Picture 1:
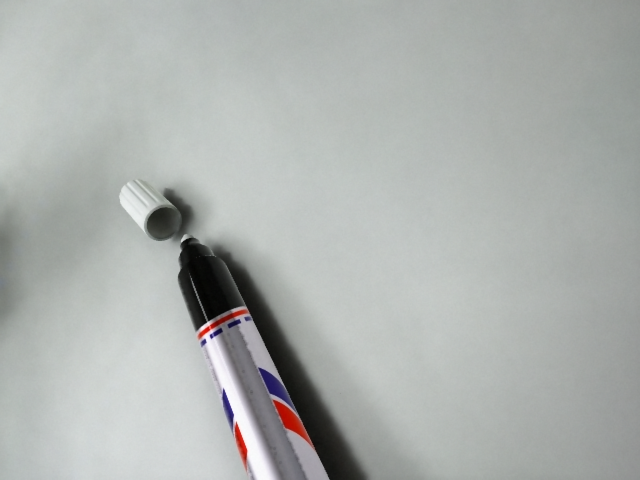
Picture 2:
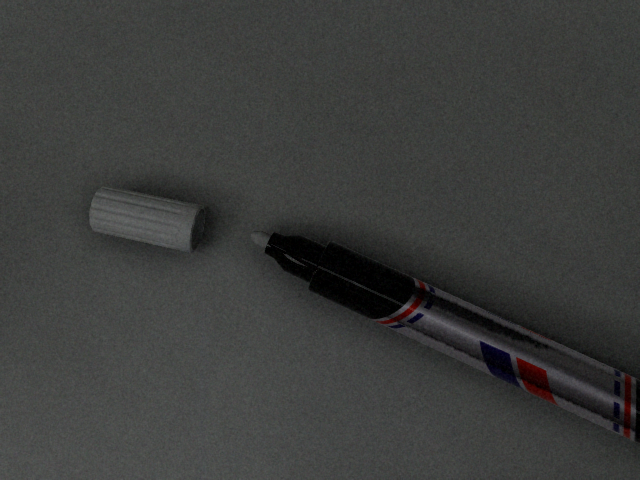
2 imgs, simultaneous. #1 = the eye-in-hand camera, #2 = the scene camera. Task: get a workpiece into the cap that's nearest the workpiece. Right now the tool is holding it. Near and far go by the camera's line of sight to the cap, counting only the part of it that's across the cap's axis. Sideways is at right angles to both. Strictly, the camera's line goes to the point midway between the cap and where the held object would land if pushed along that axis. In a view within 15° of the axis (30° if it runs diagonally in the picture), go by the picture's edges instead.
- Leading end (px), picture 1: (185, 235)
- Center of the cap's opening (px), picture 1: (163, 223)
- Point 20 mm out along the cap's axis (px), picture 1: (186, 247)
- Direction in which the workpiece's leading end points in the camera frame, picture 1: [-0.40, -0.56, 0.72]
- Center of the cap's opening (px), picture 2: (198, 229)
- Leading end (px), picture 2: (250, 233)
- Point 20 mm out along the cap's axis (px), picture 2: (269, 244)
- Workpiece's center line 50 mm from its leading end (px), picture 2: (416, 309)
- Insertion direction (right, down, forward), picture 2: [-0.98, -0.21, -0.01]
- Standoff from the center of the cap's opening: 14 mm
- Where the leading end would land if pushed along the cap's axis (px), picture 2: (200, 223)
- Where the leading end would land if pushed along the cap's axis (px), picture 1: (169, 219)
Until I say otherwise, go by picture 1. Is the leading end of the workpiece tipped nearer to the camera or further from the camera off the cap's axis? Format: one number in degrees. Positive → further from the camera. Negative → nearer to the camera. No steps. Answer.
-2
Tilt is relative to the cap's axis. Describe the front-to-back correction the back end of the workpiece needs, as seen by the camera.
Leaning toward the camera
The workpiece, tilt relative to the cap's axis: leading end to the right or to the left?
Right
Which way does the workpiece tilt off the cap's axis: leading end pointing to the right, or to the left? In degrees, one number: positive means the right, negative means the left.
13
